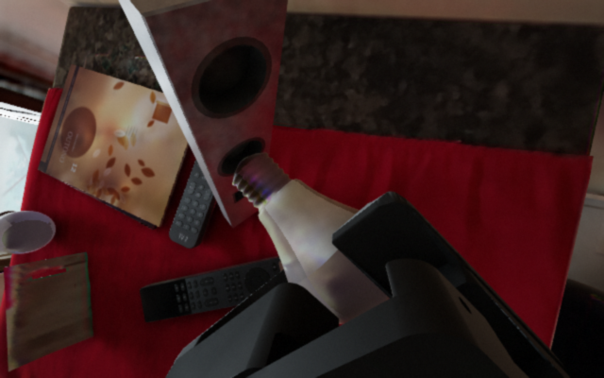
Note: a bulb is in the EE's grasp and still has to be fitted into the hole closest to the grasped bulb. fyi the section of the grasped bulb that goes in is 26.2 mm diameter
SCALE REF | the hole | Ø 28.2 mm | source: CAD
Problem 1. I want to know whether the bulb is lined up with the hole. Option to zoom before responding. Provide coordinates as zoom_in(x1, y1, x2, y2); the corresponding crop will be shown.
zoom_in(180, 40, 430, 290)
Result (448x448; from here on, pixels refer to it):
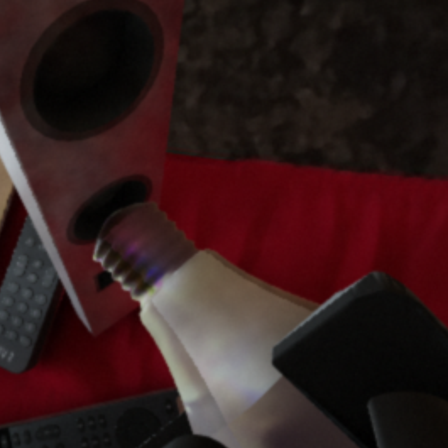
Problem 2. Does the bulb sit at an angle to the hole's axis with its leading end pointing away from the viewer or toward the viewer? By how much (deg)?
Toward, 7 degrees
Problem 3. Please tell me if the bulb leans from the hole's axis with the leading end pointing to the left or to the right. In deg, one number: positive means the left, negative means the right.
5
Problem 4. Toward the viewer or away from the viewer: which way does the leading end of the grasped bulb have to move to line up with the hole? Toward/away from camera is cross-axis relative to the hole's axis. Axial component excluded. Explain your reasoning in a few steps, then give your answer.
Leading end at (113, 218), hole at (111, 211)
Gap along the axis ≈ 4.3 mm
Pushed straight in, it lands at (105, 208)
Its miss has a component of 6.5 px toward the viewer
Scale that way ≈ 1.36 px/mm
Offset = 6.5 / 1.36 = 4.8 mm
So: Away
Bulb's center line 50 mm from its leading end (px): (223, 331)
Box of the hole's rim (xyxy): [73, 180, 146, 240]
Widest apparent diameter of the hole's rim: 86 px
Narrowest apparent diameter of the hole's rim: 37 px
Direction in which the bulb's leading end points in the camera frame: [-0.70, -0.72, 0.03]
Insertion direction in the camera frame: [-0.63, -0.76, 0.17]
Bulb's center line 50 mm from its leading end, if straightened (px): (212, 342)
